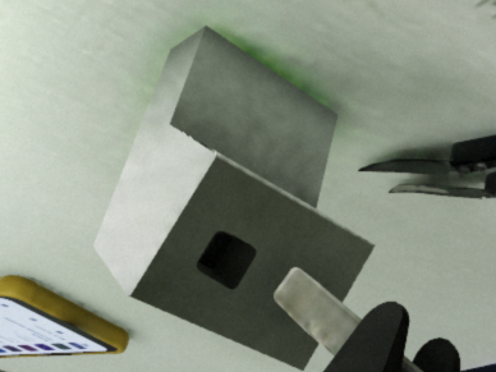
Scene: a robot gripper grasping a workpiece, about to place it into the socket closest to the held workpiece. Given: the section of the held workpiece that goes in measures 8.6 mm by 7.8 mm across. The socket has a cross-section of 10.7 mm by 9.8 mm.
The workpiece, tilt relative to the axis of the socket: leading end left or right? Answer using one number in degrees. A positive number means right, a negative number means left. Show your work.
Leading end at (286, 283)
20 mm back along its center line: (333, 324)
If it were straight, that would be at (335, 324)
The difference has a component of 1.7 px left
At about 5.38 px/mm, that's 1.7 / 5.38 = 0.3 mm
Its back end leans asin(0.3 / 20) = 1° that way, so its leading end points right
Answer: 1

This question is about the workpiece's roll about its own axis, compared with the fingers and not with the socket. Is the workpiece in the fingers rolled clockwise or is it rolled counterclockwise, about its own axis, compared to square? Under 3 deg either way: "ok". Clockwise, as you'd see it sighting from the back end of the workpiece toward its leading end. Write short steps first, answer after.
Across its leading end, its midline runs from (274, 300) to (298, 267)
Square in the fingers, that would run from (274, 299) to (299, 267)
So it's rolled about 1° counterclockwise
Answer: ok

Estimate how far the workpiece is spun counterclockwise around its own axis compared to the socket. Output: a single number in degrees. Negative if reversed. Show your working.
Across its leading end, its midline runs from (274, 300) to (298, 267)
Matched to the socket, that would run from (276, 301) to (297, 266)
So it's rolled about 7° clockwise
Answer: -7
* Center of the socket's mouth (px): (226, 259)
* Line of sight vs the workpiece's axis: 32 deg
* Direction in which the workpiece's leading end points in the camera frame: [-0.51, -0.17, 0.85]
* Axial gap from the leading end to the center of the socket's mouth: 14.8 mm
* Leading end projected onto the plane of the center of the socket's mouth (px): (257, 258)
